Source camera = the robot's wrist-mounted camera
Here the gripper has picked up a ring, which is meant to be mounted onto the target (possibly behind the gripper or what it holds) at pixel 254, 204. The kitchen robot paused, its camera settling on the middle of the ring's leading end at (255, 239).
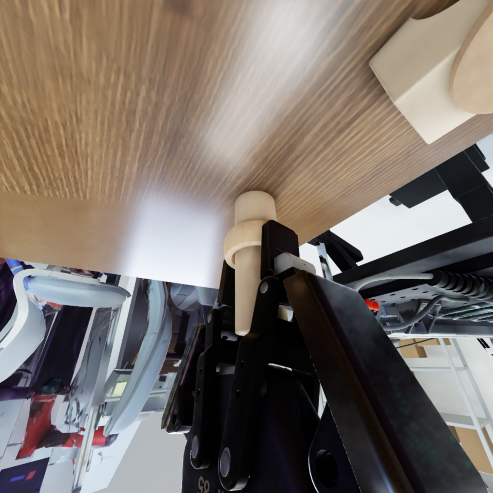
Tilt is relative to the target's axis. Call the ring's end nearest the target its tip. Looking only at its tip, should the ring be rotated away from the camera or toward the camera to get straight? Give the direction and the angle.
Toward the camera, 5°
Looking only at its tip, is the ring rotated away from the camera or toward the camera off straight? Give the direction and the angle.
Away from the camera, 5°
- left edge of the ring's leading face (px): (226, 240)
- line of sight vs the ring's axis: 54°
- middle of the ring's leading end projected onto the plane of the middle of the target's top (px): (253, 205)
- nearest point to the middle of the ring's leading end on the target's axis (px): (256, 239)
